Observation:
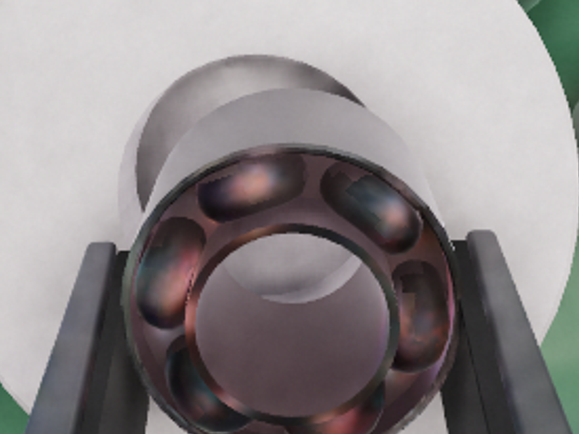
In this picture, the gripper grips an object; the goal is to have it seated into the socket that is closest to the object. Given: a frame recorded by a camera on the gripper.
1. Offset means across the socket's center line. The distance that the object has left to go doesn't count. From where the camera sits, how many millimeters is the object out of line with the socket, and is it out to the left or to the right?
5.7 mm, to the right
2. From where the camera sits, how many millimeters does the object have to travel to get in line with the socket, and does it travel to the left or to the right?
5.7 mm, to the left
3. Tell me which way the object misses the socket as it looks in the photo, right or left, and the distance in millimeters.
Right, 5.7 millimeters
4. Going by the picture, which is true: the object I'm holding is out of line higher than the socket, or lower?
lower
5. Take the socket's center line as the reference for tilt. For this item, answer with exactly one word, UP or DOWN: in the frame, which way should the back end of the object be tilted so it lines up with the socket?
UP
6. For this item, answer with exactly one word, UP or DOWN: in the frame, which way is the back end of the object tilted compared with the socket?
DOWN
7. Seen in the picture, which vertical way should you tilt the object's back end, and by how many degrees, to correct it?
Up, 8°
